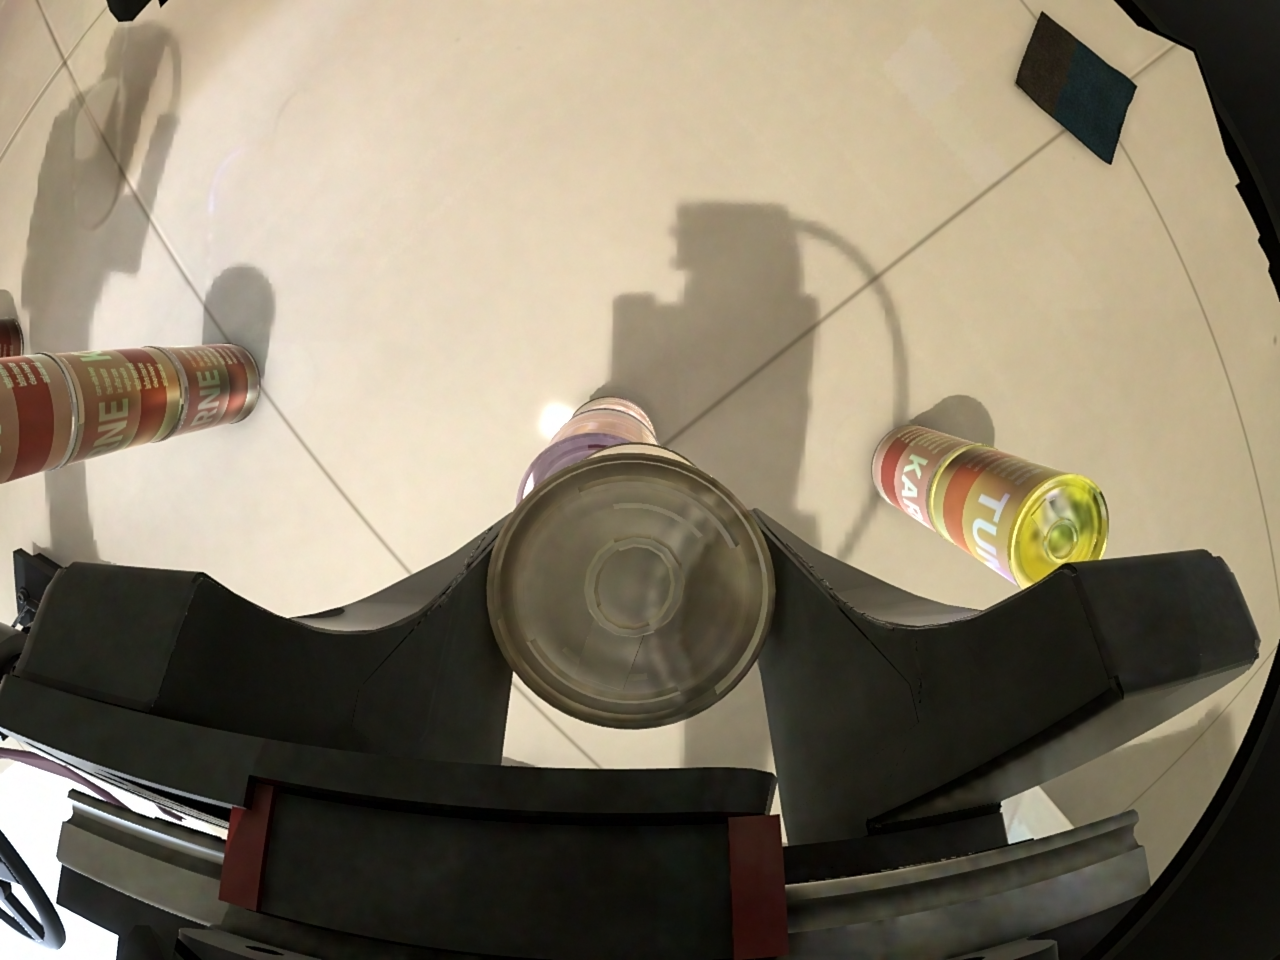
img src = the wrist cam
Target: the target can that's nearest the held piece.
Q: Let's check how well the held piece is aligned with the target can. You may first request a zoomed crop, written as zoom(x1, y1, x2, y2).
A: zoom(360, 390, 790, 820)
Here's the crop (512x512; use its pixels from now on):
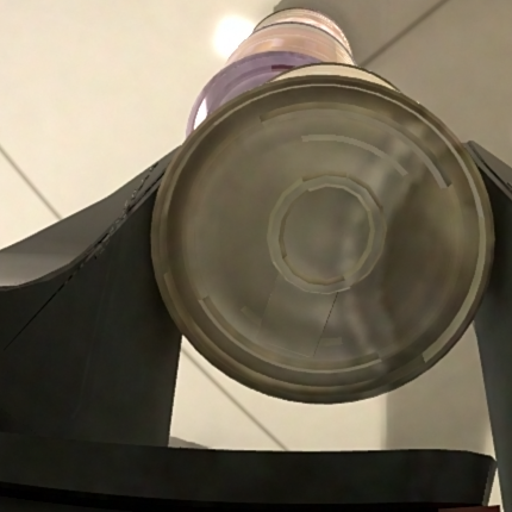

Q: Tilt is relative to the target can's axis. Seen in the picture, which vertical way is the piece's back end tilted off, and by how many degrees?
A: Up, 6.6°

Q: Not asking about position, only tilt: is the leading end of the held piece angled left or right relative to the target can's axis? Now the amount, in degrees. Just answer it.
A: 1.0° right

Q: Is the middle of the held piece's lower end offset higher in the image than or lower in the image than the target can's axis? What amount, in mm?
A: 0.7 mm lower

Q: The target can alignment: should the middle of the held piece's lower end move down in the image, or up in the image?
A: Up
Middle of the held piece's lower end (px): [327, 167]
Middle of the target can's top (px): [280, 146]
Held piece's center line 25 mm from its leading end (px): [326, 185]
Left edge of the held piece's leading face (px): [223, 166]
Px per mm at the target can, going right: 3.6
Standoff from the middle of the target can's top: 17.9 mm
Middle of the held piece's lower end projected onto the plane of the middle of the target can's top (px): [327, 148]
